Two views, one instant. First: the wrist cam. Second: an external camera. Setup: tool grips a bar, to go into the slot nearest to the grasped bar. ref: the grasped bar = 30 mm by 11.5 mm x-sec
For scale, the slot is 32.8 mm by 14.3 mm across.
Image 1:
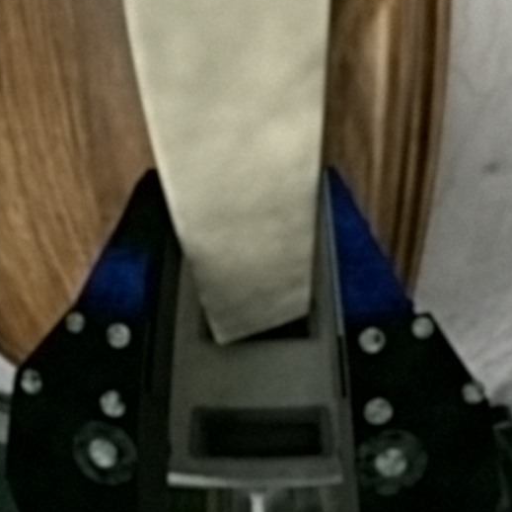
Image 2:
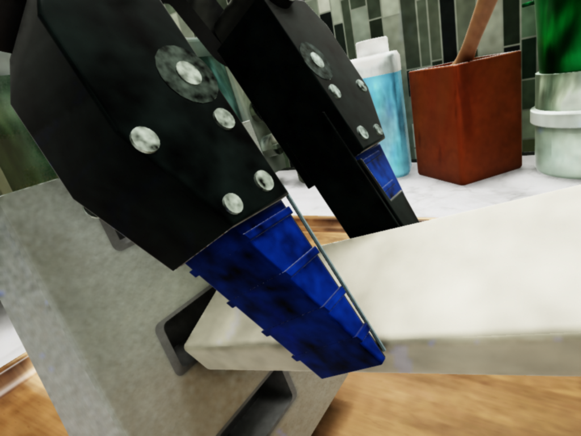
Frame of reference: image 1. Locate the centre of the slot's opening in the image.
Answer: (258, 320)
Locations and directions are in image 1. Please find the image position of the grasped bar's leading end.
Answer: (258, 316)
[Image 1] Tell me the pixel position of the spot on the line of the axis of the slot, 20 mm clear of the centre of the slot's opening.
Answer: (253, 286)
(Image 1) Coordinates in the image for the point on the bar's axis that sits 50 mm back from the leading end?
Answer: (245, 215)
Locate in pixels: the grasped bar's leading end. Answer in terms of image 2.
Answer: (219, 314)
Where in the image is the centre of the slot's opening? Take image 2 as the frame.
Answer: (213, 314)
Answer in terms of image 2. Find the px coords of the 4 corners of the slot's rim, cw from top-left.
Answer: (161, 325), (237, 267), (253, 305), (183, 369)
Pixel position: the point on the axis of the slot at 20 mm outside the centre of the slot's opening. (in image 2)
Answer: (261, 312)
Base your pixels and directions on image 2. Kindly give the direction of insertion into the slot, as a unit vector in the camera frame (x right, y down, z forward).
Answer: [-0.77, 0.17, 0.61]
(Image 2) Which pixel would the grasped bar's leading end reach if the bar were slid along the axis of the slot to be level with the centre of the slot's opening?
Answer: (213, 315)
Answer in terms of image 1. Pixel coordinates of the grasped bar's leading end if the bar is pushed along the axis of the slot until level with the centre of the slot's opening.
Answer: (259, 320)
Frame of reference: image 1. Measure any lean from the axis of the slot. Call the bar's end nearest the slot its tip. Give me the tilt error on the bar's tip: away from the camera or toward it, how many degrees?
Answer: Away from the camera, 4°
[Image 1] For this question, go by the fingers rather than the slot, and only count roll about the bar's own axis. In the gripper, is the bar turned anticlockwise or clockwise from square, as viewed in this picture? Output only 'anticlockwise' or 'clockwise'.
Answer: anticlockwise
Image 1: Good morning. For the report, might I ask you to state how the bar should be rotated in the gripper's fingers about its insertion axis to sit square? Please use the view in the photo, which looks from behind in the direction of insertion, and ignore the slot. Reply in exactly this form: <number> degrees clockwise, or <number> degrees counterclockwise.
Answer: 22 degrees clockwise
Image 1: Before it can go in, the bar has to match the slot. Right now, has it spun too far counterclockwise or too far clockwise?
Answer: counterclockwise
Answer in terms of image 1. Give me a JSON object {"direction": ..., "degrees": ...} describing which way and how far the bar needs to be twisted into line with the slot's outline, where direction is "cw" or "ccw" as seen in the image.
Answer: {"direction": "cw", "degrees": 21}
